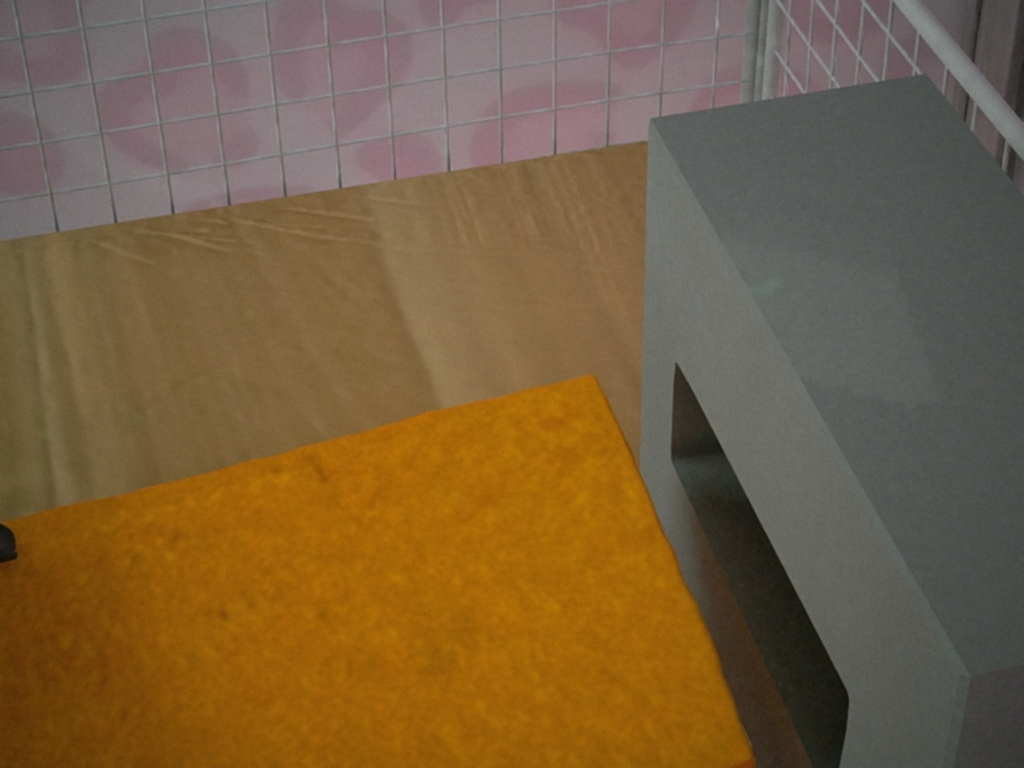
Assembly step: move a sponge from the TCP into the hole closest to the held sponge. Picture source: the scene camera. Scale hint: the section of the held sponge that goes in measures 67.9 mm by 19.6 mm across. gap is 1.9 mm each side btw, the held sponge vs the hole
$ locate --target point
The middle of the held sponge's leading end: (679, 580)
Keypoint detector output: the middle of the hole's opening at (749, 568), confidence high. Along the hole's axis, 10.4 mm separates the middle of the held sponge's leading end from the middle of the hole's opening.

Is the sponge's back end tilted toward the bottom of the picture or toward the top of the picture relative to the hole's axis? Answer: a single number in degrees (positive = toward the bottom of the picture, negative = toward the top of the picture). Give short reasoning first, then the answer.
Leading end at (679, 580)
50 mm back along its center line: (338, 672)
If it were straight, that would be at (334, 651)
The difference has a component of 22.0 px toward the bottom of the picture
At about 7.26 px/mm, that's 22.0 / 7.26 = 3.0 mm
Its back end leans asin(3.0 / 50) = 3° that way, so its leading end points toward the top of the picture
Answer: 3
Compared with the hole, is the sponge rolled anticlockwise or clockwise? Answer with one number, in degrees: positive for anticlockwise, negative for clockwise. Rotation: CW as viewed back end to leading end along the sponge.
-12
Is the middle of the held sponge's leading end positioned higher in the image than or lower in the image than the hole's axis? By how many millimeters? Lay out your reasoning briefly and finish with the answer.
Leading end at (679, 580), hole at (749, 568)
Gap along the axis ≈ 10.4 mm
Pushed straight in, it lands at (749, 566)
Its miss has a component of 2.1 px toward the top of the picture
Scale that way ≈ 7.02 px/mm
Offset = 2.1 / 7.02 = 0.3 mm
Answer: 0.3 mm higher
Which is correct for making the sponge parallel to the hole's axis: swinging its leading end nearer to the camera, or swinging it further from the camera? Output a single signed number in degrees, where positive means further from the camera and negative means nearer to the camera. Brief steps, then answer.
Leading end at (679, 580)
50 mm back along its center line: (338, 672)
If it were straight, that would be at (334, 651)
The difference has a component of 1.4 px further from the camera
At about 0.47 px/mm, that's 1.4 / 0.47 = 3.0 mm
Its back end leans asin(3.0 / 50) = 3° that way, so its leading end points nearer to the camera
Answer: 3
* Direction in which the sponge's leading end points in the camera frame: [0.96, -0.24, 0.13]
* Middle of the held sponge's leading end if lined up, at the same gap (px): (680, 582)
